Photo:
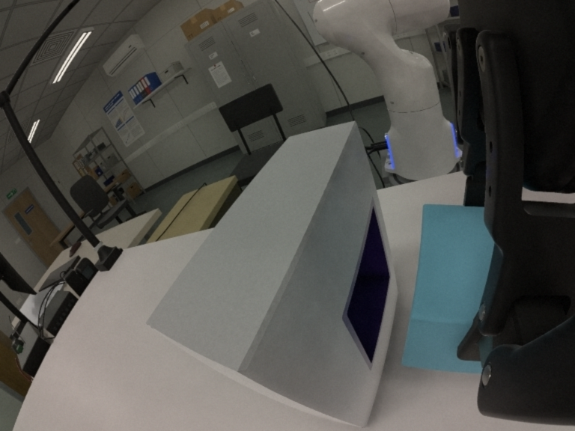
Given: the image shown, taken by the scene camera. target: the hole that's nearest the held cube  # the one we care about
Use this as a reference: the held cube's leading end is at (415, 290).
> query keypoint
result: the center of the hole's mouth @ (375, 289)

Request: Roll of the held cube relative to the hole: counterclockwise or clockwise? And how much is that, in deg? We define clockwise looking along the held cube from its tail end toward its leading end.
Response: 0°
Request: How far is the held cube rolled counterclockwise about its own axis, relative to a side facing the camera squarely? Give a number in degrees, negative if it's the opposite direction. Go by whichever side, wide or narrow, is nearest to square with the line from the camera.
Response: -32
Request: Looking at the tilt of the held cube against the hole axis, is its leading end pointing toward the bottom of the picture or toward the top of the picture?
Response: up
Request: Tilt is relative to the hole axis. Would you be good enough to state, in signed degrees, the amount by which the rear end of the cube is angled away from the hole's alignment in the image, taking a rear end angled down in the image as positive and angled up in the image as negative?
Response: +6°
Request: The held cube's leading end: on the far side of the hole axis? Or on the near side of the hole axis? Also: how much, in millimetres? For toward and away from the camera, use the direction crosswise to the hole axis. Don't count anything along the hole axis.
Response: Can't tell exactly from this view: somewhere between 2.0 mm to the near side and 8.0 mm to the far side. I'd look again from closer, or from another side.
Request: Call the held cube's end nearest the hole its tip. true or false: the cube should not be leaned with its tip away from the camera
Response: false
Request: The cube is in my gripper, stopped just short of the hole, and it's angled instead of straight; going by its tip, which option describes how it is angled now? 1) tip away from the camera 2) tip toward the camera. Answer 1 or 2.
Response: 2
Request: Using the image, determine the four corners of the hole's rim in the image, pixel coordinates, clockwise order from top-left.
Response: (373, 204), (390, 276), (371, 364), (346, 314)
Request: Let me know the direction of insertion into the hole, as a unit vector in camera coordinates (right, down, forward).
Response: [-0.84, 0.07, 0.55]
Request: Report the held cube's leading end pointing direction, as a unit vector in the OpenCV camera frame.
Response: [-0.85, -0.04, 0.52]
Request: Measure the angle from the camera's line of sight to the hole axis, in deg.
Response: 77
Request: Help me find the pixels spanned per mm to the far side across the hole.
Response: 0.4
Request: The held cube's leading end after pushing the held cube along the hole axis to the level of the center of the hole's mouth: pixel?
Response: (375, 289)
